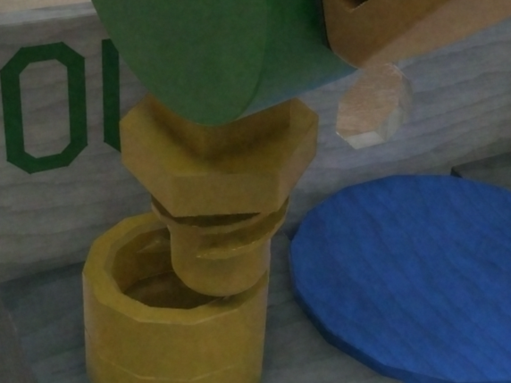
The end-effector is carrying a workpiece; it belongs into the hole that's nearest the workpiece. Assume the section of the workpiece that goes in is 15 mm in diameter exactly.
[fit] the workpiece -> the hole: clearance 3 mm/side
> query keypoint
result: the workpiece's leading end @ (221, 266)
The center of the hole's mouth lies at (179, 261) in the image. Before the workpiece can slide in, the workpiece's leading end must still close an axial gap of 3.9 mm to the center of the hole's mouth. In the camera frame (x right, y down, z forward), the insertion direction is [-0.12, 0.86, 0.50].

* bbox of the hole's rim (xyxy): [109, 220, 247, 306]
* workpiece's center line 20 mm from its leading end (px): (221, 167)
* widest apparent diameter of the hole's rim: 139 px
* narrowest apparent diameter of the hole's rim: 85 px
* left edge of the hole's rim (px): (108, 260)
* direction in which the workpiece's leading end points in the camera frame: [-0.10, 0.80, 0.59]
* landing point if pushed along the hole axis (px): (220, 285)

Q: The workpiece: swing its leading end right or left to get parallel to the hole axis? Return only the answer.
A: left

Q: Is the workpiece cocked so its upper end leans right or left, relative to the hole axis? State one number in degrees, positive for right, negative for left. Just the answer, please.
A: -2.0

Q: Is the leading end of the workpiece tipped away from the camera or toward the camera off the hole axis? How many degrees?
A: 5.9° away

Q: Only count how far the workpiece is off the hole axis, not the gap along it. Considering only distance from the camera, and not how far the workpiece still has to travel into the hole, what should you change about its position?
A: Move it farther from the camera
